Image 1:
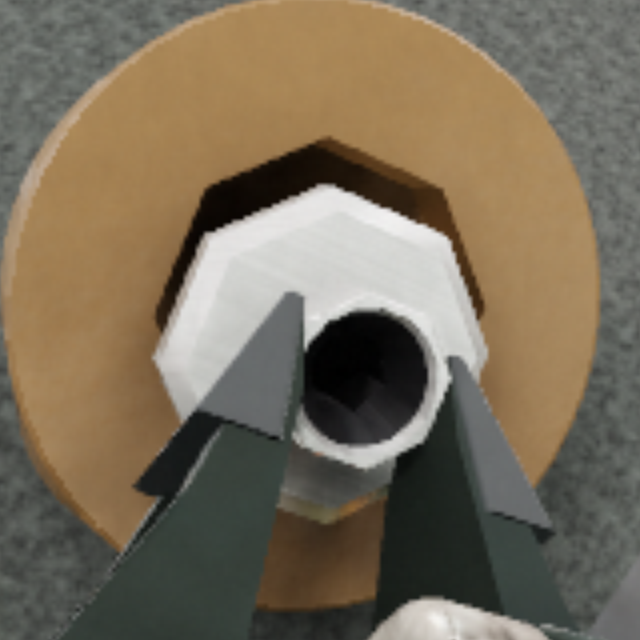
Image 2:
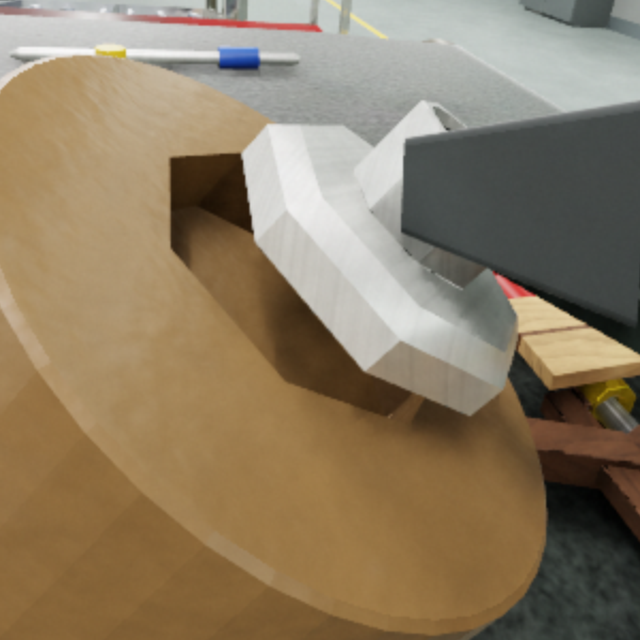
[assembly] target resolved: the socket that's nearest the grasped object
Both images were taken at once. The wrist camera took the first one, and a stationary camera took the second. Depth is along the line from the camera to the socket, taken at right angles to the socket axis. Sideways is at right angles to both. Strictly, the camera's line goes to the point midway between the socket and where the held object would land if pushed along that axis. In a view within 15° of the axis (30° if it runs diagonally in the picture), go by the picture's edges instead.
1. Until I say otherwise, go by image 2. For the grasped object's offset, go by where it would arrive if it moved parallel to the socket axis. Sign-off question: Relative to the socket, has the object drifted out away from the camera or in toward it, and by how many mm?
In toward the camera, 2.2 mm
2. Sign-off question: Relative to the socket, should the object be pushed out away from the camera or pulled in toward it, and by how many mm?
Out away from the camera, 2.2 mm
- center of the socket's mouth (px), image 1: (327, 311)
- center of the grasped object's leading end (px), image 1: (319, 352)
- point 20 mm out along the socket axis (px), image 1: (370, 327)
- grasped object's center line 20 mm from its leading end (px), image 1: (360, 378)
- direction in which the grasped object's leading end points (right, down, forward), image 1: [-0.22, -0.07, 0.97]
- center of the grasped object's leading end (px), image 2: (371, 264)
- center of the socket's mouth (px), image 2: (312, 268)
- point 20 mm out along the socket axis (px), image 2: (398, 177)
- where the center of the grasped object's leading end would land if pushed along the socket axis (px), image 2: (336, 300)
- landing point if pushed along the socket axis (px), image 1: (303, 345)
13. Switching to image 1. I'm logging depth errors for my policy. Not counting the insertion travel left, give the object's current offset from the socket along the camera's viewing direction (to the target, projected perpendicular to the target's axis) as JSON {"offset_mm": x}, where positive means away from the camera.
{"offset_mm": -1.4}
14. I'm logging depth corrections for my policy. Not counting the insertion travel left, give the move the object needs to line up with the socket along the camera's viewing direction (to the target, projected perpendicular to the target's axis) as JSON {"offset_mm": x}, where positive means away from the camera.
{"offset_mm": 1.4}
